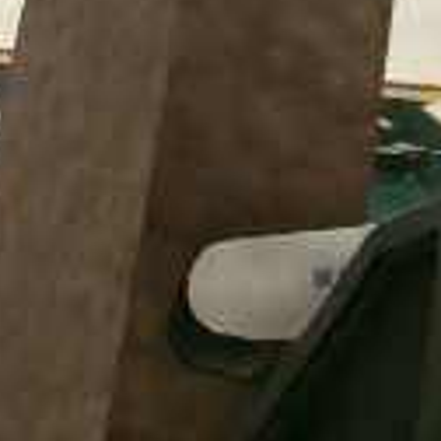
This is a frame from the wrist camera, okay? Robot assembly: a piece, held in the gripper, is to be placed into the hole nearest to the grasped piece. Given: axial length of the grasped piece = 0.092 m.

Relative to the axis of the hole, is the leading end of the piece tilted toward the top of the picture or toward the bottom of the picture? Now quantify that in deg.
up, 2 deg

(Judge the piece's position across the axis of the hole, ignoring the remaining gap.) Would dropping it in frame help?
Yes

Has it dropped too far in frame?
No

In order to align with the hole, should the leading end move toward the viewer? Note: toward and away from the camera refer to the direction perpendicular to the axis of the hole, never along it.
no

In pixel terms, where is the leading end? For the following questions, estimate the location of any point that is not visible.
(233, 290)

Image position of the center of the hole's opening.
(228, 324)

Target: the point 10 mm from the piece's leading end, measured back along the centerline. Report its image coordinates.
(287, 287)

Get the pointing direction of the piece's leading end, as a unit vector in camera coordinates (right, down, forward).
[-0.69, 0.12, 0.71]

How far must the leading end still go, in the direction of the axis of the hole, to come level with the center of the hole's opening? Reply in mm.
5.8 mm

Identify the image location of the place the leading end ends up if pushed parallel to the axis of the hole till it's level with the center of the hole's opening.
(206, 293)

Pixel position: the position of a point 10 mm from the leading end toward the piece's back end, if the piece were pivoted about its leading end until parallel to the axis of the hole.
(282, 285)

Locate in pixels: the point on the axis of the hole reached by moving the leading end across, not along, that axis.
(254, 323)
